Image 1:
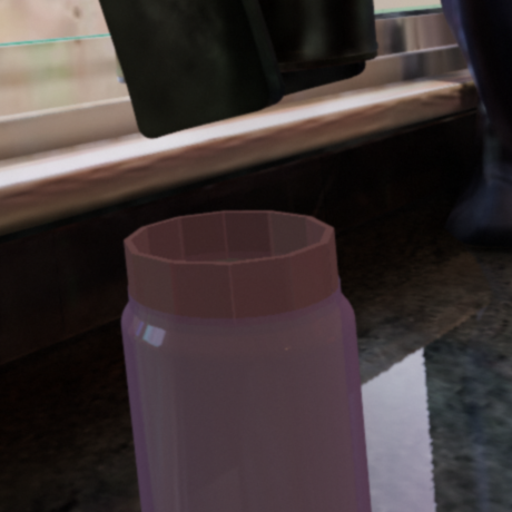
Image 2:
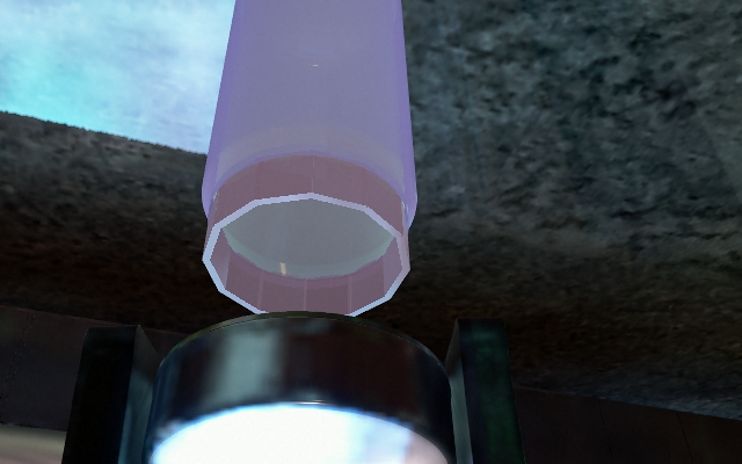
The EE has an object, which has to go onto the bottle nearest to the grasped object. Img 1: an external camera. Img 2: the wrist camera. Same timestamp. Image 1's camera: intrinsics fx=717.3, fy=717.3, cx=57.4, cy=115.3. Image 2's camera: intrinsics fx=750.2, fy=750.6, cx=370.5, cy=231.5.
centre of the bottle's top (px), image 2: (307, 264)
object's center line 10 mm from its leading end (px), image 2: (301, 454)
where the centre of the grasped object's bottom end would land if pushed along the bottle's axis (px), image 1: (257, 237)
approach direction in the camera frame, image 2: [-0.02, -0.75, 0.66]
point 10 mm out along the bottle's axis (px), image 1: (220, 181)

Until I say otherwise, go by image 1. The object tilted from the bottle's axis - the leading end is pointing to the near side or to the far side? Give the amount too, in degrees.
0.2° to the far side
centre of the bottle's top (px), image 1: (225, 234)
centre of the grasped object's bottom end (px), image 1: (242, 70)
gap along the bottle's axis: 31 mm

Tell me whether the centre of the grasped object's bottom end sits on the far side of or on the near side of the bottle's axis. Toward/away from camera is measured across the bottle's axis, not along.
near side

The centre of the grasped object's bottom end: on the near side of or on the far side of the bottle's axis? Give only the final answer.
near side
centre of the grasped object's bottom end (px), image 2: (304, 393)
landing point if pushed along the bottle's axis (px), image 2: (311, 241)
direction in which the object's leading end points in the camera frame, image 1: [0.11, 0.99, 0.08]
